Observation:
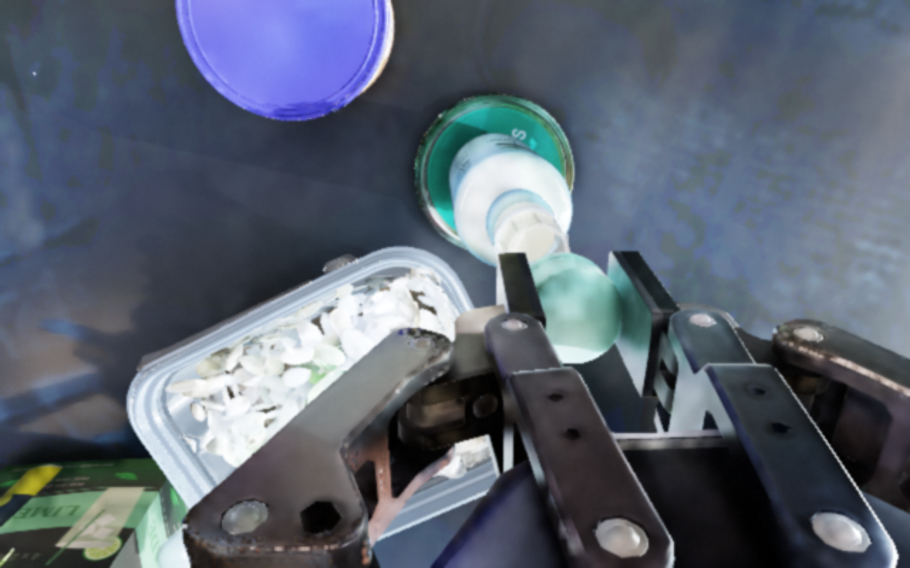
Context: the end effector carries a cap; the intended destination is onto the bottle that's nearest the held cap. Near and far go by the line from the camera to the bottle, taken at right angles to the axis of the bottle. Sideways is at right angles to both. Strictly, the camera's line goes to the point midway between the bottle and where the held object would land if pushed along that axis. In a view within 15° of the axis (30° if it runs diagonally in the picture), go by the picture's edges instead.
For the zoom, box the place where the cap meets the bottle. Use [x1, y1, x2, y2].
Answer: [460, 210, 650, 400]
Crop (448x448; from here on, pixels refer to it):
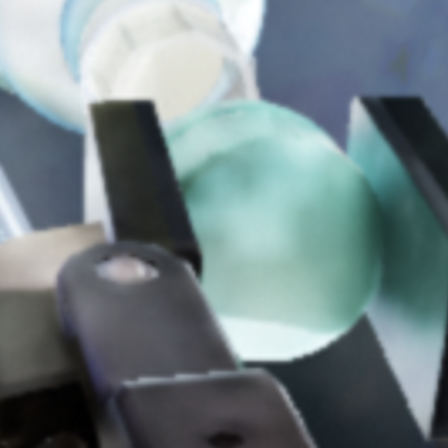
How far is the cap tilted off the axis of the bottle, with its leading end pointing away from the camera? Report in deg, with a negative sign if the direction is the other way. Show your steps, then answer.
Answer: Leading end at [235, 201]
20 mm back along its center line: [269, 251]
If it were straight, that would be at [271, 263]
The difference has a component of 11.6 px towards the camera
At about 8.67 px/mm, that's 11.6 / 8.67 = 1.3 mm
Its back end leans asin(1.3 / 20) = 4° that way, so its leading end points away from the camera
So: 4
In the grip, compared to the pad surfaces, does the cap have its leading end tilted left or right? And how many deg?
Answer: 0°
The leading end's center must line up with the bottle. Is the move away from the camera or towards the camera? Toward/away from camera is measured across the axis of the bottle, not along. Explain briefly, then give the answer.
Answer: Leading end at [235, 201], bottle at [184, 108]
Gap along the axis ≈ 20.0 mm
Pushed straight on, it lands at [207, 151]
Its miss has a component of 49.2 px away from the camera
Scale that way ≈ 7.23 px/mm
Offset = 49.2 / 7.23 = 6.8 mm
So: Towards
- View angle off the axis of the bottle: 18°
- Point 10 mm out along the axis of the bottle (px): [196, 129]
